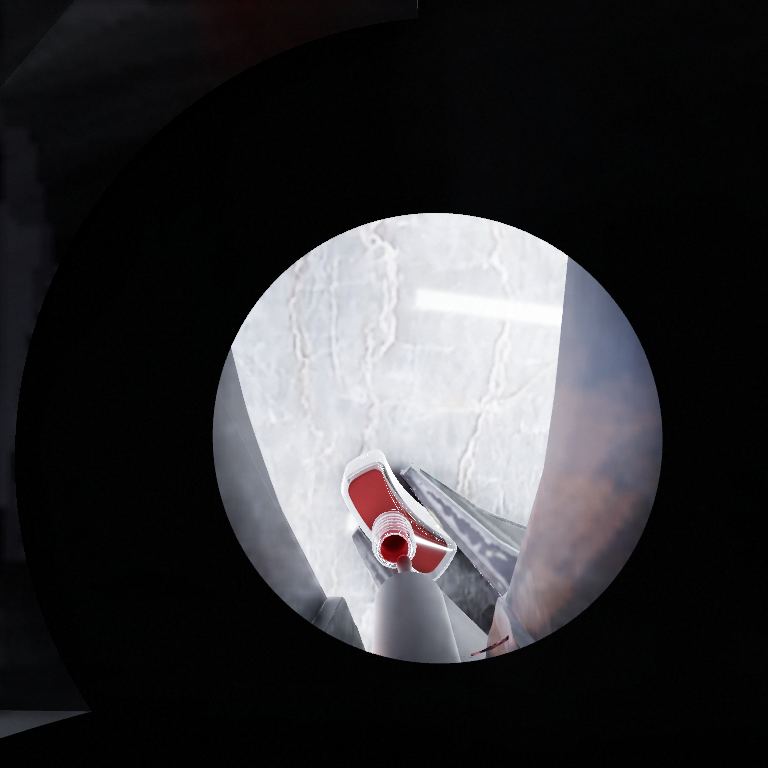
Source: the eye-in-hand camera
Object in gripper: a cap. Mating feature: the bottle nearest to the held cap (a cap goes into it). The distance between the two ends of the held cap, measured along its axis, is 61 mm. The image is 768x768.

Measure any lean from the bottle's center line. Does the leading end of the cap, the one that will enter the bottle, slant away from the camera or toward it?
away
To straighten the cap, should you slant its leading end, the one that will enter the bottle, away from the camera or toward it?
toward
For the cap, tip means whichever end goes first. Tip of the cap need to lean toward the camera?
Yes
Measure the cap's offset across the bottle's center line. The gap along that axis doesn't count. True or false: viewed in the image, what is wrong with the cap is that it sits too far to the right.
True
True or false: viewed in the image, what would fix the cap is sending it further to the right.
False
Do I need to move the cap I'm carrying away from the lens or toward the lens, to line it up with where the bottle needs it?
I need to move it toward the lens.
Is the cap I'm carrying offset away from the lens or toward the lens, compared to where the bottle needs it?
It's offset away from the lens.
